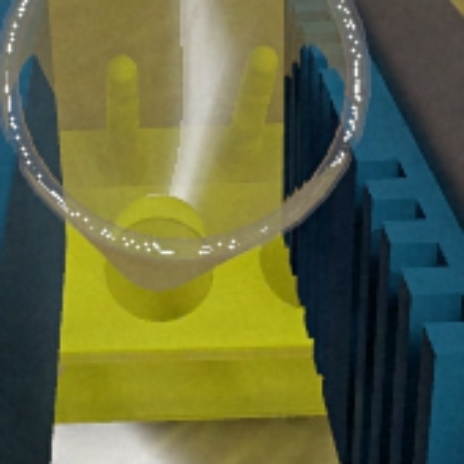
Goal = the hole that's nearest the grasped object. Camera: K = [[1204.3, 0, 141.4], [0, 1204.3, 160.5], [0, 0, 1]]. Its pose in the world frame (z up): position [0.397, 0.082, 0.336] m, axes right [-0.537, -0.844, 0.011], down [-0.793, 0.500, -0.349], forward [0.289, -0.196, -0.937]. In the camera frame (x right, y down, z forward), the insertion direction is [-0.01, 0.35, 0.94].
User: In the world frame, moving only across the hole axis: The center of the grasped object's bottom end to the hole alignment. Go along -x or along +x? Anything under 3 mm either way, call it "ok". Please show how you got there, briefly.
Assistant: Move right ≈ 0.6 mm, along [-0.61, -0.79, 0.00]
Move farther from the camera ≈ -2.2 mm, along [0.79, -0.61, 0.00]
x: 0.6 × -0.61 + -2.2 × 0.79 = -2.1 mm
Answer: ok
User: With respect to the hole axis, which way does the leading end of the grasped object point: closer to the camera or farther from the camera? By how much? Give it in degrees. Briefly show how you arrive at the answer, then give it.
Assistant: If it were straight, the grasped object would be seen about 17° from end-on
It's seen about 3° from end-on
Its back end leans 17 - 3 = 14° closer to the camera, so its leading end points farther from the camera
Answer: 14° farther
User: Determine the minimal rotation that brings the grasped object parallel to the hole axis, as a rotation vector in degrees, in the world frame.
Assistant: [8, 11, 0]
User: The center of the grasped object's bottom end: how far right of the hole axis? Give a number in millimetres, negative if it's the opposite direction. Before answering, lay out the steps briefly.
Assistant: Leading end at [158, 244], hole at [159, 268]
Gap along the axis ≈ 10.0 mm
Pushed straight in, it lands at [157, 258]
Its miss has a component of 2.9 px left
Scale that way ≈ 4.9 px/mm
Offset = 2.9 / 4.9 = 0.6 mm
Answer: -0.6
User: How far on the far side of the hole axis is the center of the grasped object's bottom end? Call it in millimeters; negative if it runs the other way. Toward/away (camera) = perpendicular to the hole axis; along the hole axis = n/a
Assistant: 2.2
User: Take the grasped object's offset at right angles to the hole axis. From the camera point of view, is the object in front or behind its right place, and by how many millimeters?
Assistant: Behind, 2.2 mm
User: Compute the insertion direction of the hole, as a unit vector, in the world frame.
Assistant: [0.00, 0.00, -1.00]
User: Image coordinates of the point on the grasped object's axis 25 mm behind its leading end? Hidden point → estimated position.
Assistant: [159, 237]
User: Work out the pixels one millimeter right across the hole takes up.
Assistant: 4.9
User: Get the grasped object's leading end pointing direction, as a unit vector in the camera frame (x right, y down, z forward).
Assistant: [0.01, 0.12, 0.99]
